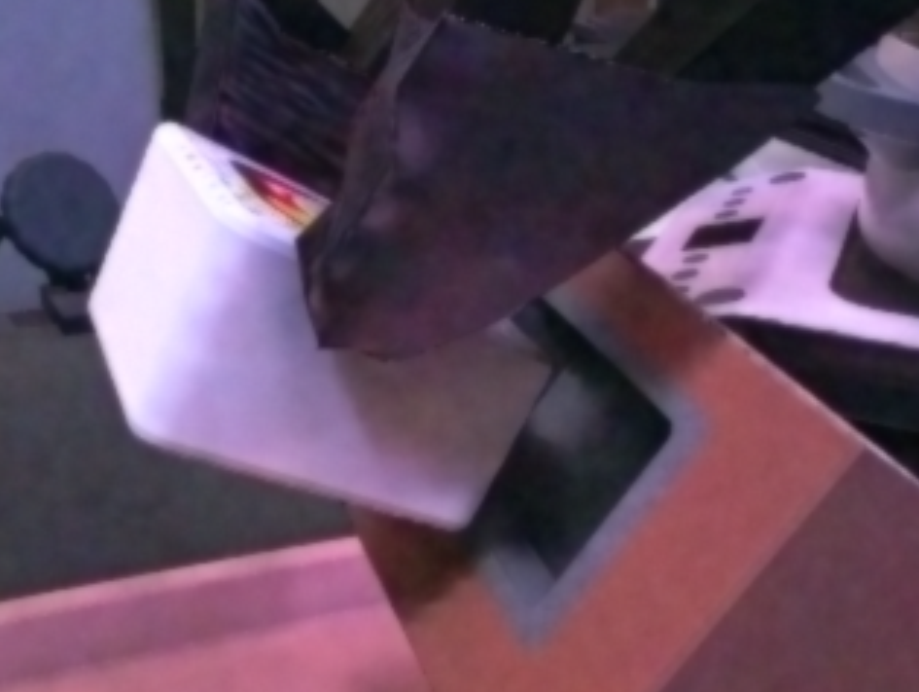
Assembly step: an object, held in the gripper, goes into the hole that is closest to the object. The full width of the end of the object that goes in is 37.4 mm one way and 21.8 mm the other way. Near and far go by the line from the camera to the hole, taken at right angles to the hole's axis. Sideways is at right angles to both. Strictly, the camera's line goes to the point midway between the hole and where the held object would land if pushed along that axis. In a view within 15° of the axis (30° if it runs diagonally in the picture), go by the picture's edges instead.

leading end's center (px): (458, 388)
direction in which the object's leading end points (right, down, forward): [0.82, 0.24, 0.53]

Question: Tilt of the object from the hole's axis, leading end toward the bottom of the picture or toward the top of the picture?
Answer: up

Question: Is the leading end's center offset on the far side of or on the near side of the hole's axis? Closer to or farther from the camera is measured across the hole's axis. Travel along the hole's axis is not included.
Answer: far side

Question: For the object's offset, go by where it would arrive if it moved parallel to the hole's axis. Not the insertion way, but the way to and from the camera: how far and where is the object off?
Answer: 10 mm too far from the camera

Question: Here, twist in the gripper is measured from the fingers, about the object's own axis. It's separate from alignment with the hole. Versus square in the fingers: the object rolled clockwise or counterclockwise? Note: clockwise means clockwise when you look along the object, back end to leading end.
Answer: clockwise
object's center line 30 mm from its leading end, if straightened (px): (236, 254)
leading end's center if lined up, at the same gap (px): (493, 412)
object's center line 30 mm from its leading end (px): (218, 292)
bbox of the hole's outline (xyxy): [421, 285, 677, 614]
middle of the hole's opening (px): (532, 436)

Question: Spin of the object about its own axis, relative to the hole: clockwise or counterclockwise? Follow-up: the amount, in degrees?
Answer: counterclockwise, 2.0°

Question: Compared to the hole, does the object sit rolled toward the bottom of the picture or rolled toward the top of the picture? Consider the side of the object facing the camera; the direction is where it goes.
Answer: up

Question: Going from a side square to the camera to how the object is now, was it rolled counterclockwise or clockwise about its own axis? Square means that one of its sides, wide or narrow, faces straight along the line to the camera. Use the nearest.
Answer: clockwise
